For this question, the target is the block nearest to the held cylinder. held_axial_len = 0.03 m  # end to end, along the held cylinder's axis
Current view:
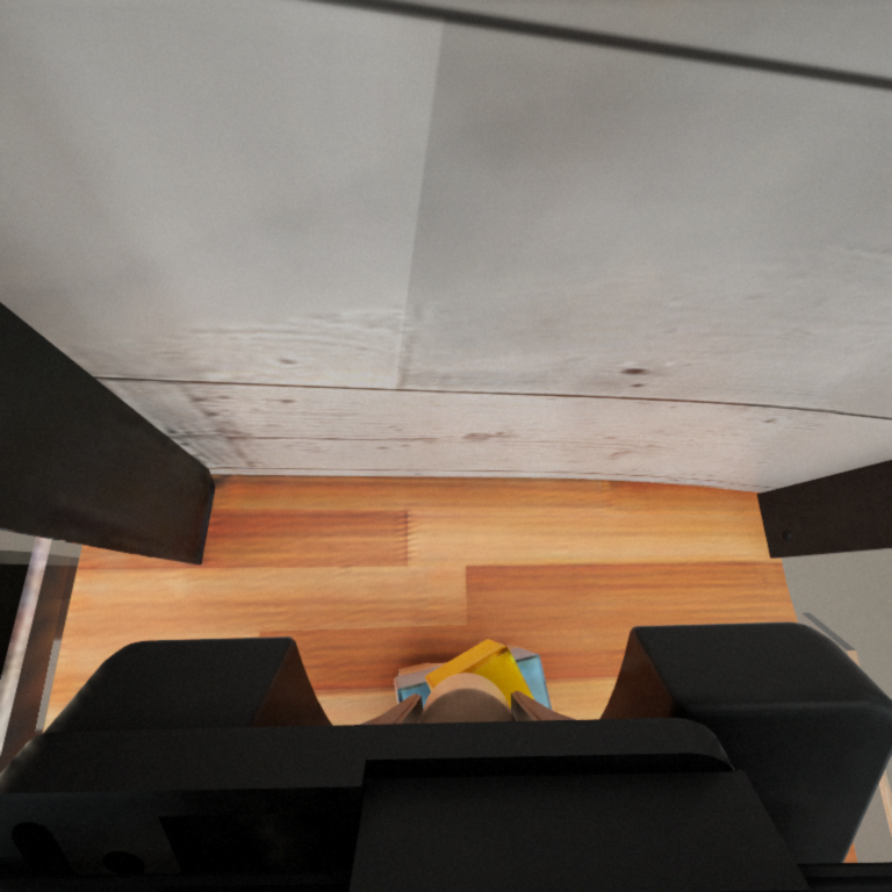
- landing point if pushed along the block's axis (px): [463, 717]
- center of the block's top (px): [491, 708]
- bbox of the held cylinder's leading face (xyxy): [422, 672, 511, 773]

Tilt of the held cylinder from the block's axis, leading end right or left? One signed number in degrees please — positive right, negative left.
+11

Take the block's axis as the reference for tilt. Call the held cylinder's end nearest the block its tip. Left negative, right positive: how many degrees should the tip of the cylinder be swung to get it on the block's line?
-11°

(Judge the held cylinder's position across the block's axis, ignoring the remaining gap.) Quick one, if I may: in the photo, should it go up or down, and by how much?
Up, 2.6 mm

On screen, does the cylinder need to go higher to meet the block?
Yes
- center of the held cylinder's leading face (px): [466, 721]
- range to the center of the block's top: 18.6 cm
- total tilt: 11°
